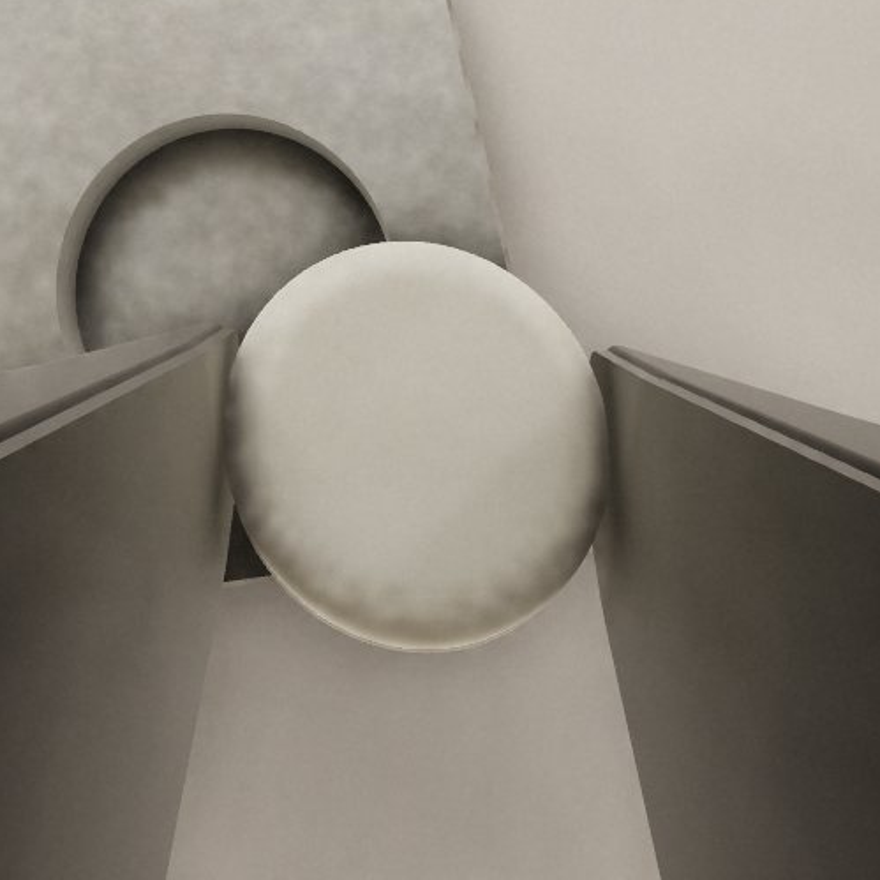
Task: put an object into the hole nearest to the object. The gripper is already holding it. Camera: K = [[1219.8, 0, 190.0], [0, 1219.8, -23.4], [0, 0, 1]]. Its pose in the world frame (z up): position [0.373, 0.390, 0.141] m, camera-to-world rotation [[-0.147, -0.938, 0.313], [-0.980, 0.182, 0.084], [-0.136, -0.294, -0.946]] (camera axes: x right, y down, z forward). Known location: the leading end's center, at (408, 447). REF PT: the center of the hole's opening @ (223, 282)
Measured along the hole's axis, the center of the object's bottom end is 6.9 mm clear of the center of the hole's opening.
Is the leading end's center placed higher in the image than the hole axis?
no
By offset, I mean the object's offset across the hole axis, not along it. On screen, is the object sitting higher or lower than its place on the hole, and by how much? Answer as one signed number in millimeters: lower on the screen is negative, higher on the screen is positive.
-13.2 mm
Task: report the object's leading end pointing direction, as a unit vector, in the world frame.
[-0.19, 0.03, -0.98]
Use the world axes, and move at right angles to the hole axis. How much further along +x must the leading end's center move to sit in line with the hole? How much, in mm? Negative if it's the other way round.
15.4
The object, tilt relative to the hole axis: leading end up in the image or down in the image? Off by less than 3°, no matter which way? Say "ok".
down
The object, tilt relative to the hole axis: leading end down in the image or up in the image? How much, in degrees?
down, 11°
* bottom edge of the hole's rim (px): (224, 466)
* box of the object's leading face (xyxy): [230, 269, 594, 651]
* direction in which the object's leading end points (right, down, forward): [0.13, 0.47, 0.87]
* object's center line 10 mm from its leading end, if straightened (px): (412, 456)
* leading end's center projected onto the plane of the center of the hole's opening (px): (405, 441)
